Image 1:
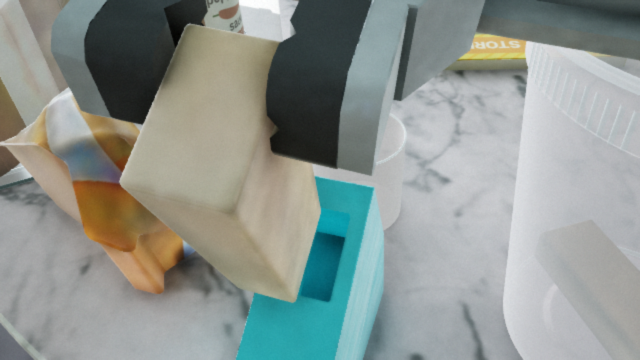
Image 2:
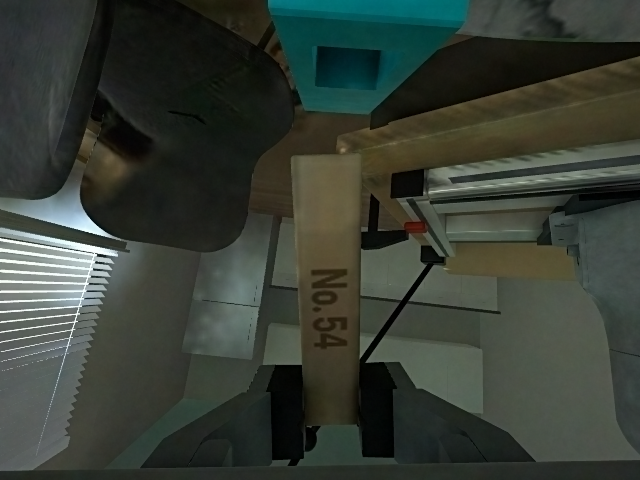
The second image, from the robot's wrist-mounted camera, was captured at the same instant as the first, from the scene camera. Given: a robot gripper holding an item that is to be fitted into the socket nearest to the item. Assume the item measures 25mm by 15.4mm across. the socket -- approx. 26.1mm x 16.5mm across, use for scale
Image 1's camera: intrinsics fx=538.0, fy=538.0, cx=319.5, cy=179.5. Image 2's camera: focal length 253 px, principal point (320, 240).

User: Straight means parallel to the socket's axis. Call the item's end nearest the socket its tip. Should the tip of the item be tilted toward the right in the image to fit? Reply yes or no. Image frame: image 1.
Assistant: yes
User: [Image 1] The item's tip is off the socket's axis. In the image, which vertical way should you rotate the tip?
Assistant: Up
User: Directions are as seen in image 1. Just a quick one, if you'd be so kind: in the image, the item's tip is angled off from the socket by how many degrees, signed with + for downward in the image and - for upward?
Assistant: +2°
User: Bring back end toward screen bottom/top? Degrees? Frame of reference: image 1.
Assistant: Toward screen bottom, 2°
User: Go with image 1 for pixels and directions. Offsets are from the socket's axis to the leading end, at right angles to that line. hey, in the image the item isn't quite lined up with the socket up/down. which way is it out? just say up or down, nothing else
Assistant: down
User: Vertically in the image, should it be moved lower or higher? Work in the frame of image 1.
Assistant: Higher
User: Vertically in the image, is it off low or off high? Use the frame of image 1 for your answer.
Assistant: Low
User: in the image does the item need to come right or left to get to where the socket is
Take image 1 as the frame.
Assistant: right
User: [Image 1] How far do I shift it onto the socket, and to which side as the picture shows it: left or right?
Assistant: 5.4 mm to the right
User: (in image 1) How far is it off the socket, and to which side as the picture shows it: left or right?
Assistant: 5.4 mm to the left
